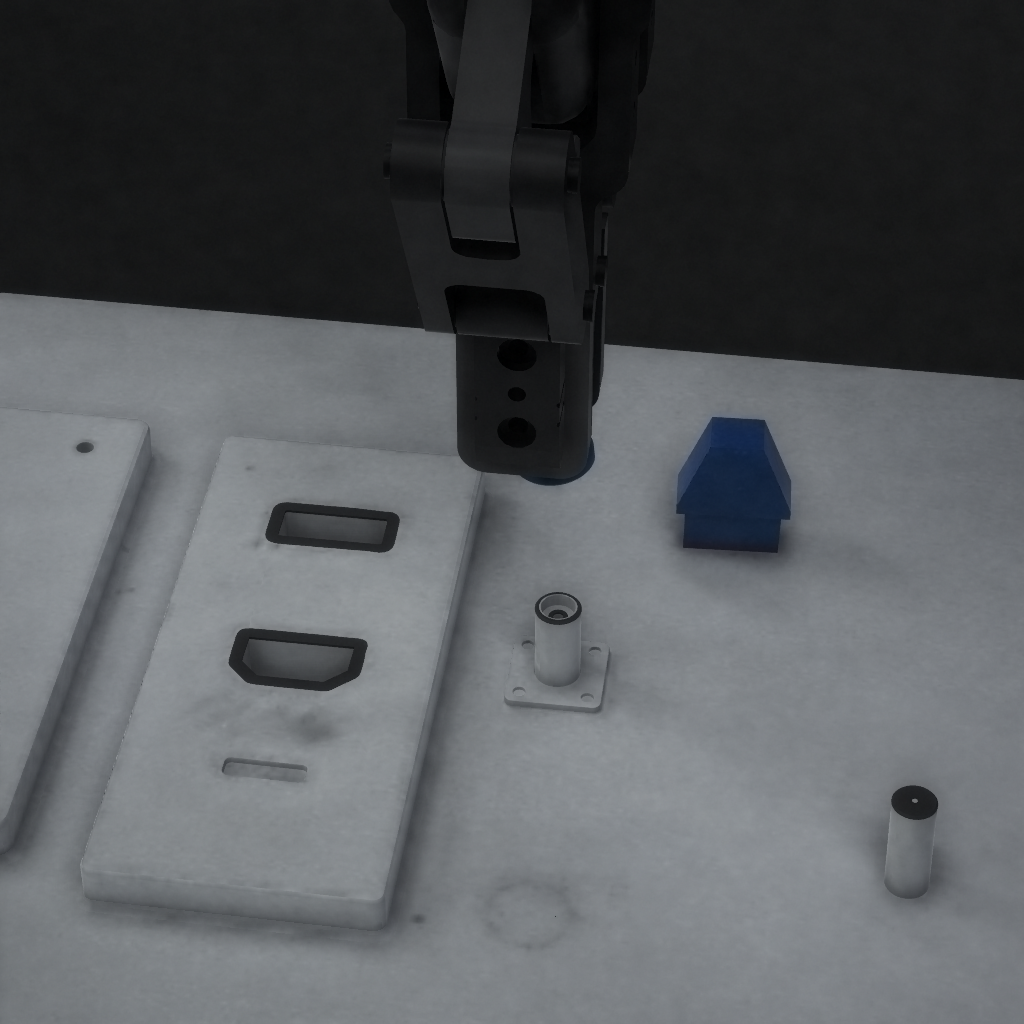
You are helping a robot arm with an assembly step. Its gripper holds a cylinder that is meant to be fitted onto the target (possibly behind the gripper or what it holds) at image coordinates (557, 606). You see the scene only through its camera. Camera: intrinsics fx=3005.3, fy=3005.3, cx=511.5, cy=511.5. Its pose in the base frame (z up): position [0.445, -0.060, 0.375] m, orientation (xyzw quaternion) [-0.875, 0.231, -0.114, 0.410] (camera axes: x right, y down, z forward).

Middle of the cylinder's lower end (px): (554, 461)
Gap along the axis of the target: 25.9 mm
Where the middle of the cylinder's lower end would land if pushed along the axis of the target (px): (551, 575)
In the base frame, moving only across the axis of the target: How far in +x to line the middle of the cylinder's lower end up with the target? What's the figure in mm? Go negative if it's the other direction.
-3.3
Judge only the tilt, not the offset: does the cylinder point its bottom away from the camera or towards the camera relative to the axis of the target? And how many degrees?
Towards, 0.7 degrees
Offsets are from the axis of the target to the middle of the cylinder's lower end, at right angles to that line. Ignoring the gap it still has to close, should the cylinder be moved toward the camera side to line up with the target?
Yes
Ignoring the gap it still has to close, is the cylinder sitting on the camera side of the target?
No
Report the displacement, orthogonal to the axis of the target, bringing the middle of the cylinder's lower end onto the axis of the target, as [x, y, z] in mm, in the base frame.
[-3.3, -7.8, 0.0]
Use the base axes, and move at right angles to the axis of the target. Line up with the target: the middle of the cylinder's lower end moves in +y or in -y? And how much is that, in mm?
-y, 7.8 mm
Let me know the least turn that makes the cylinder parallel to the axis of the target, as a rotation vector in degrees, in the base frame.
[5, 6, 0]
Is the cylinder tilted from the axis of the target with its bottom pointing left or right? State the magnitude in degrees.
Right, 7.7 degrees
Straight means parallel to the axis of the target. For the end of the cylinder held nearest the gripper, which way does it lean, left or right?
left
